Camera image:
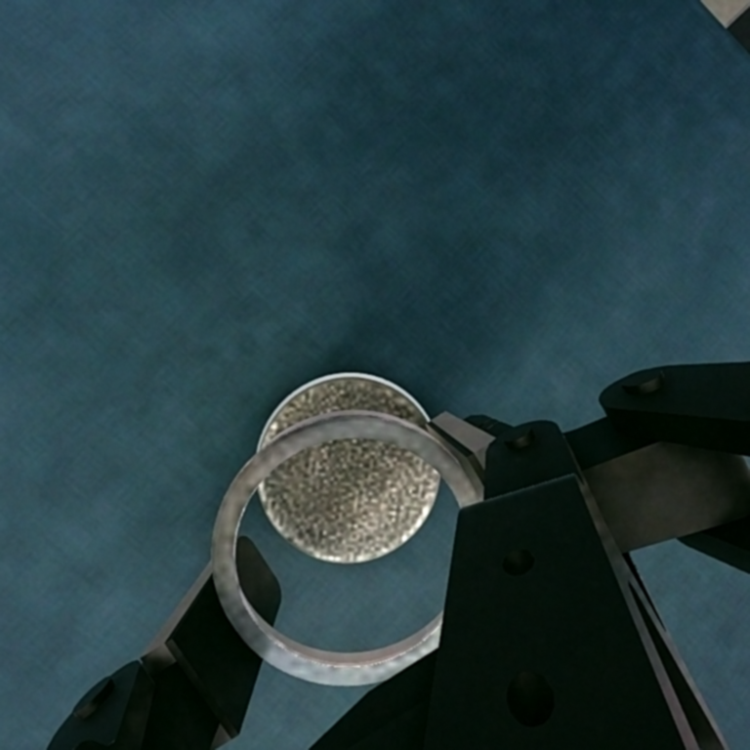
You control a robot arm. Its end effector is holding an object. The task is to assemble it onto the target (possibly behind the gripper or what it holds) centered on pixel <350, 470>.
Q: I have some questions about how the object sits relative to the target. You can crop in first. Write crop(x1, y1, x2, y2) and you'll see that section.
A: crop(140, 290, 600, 750)
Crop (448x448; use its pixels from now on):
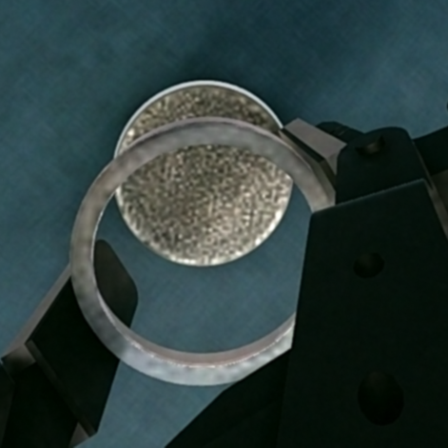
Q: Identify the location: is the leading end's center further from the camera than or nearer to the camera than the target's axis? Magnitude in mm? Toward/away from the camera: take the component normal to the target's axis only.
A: Further, 12 mm
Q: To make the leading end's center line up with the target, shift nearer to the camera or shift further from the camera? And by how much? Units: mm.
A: Nearer, 12 mm
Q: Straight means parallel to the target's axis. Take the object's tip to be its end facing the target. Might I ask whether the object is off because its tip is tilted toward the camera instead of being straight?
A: Yes
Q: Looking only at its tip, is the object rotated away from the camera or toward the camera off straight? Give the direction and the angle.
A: Toward the camera, 4.9°
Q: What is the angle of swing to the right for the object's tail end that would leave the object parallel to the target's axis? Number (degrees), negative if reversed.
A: 1.5
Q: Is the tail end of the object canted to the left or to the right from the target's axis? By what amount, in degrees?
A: Left, 1.5°
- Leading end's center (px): (208, 239)
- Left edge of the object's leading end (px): (82, 248)
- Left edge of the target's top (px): (111, 181)
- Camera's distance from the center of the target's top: 10.4 cm
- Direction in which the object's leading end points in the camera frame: [-0.06, -0.05, 1.00]
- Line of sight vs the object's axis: 28.7°
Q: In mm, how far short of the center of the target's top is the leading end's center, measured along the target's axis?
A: Unclear when looking along the axis: about 12 to 23 mm. A side view would settle it.
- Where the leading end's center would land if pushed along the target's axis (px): (207, 213)
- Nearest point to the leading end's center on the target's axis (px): (206, 192)
